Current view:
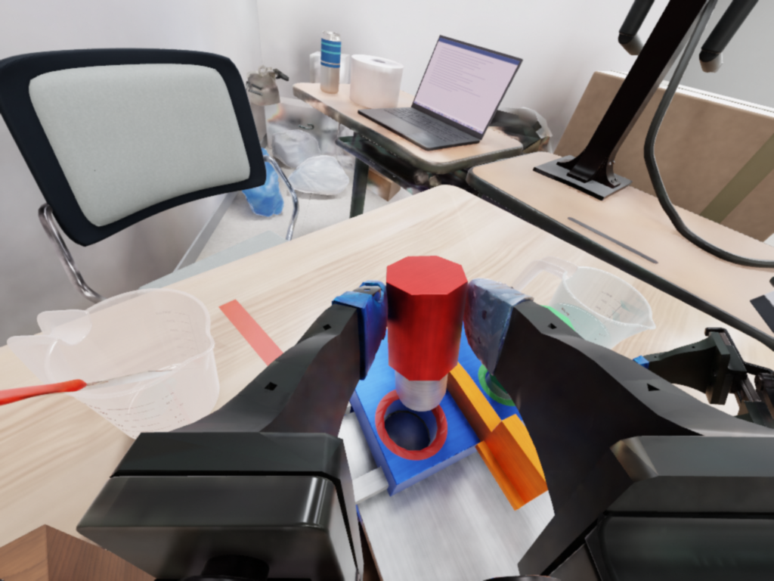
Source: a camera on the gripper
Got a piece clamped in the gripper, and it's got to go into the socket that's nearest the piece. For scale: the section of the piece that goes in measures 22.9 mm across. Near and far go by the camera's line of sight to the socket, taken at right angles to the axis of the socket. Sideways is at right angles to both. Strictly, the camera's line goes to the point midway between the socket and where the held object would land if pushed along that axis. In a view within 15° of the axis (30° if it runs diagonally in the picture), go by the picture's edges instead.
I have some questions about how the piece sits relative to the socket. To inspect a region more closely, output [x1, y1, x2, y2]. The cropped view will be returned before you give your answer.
[310, 190, 630, 510]
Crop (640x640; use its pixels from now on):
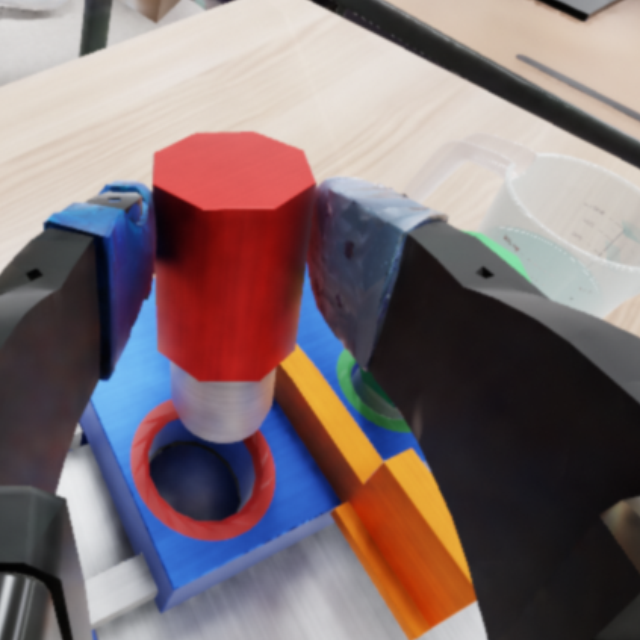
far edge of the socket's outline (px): (224, 415)
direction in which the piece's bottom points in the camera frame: [0.03, 0.84, 0.53]
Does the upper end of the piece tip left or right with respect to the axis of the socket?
left
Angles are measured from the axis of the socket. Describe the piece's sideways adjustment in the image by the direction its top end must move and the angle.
Right, 14°
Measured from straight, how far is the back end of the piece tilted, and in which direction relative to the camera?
5°, away from the camera
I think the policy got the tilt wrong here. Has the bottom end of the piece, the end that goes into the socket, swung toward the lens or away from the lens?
toward
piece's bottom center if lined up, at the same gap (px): (208, 450)
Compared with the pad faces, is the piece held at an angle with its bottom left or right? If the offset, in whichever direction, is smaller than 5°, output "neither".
neither
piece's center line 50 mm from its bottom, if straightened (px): (284, 263)
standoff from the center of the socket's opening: 5.4 mm
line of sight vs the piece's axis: 40°
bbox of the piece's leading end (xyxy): [175, 371, 266, 445]
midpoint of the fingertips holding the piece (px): (226, 184)
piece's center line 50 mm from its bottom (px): (228, 228)
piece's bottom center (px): (220, 406)
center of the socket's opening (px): (203, 462)
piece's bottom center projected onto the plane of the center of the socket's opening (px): (215, 418)
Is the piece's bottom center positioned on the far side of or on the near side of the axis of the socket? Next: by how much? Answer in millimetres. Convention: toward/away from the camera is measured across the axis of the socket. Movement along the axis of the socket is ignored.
far side, 11.3 mm
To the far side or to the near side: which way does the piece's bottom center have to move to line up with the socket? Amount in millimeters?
near side, 11.3 mm
